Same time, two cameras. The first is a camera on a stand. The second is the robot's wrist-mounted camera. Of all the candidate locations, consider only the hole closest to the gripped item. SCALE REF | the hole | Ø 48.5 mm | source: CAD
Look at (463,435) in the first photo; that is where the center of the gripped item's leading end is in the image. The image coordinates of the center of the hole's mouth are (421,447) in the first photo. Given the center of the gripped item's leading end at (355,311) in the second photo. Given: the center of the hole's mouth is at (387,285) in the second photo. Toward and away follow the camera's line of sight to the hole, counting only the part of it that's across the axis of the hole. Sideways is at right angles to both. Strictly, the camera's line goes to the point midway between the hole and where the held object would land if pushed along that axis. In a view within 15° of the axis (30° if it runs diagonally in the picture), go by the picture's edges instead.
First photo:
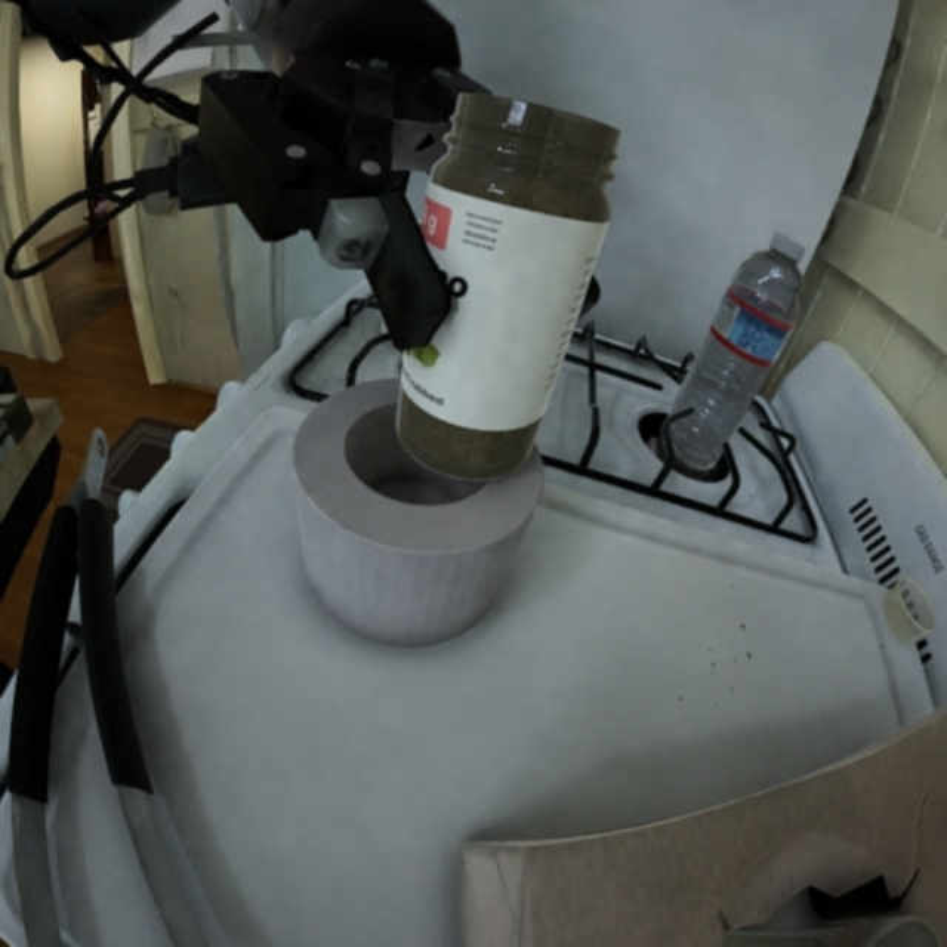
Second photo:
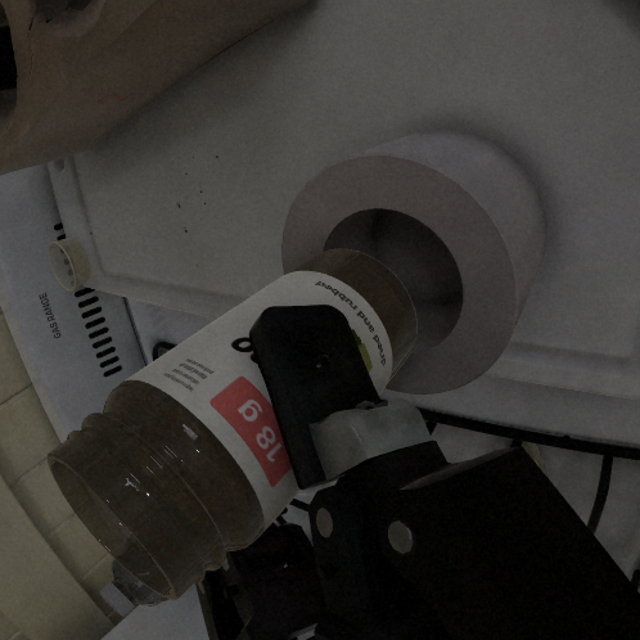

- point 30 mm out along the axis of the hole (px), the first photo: (434,367)
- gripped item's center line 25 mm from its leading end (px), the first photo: (478,371)
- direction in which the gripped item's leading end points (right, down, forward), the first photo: [-0.19, 0.71, 0.68]
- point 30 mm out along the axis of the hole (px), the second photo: (337,330)
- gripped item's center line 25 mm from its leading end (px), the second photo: (314,349)
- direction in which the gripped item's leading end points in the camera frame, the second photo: [0.53, -0.40, 0.75]
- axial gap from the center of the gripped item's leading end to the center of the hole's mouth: 1 mm
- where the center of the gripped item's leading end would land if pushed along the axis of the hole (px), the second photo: (358,309)
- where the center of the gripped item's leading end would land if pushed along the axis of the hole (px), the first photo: (463,438)

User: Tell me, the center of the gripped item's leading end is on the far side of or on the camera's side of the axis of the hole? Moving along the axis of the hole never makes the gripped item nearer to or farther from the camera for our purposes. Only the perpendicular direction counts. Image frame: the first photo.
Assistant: far side

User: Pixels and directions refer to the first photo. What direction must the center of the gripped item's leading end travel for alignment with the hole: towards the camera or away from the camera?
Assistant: towards

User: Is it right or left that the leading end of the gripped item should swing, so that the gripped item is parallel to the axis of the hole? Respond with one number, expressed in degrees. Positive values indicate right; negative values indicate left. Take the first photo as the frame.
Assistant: 0

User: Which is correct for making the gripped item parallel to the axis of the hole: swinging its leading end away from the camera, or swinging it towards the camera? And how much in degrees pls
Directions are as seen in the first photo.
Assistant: 0 degrees
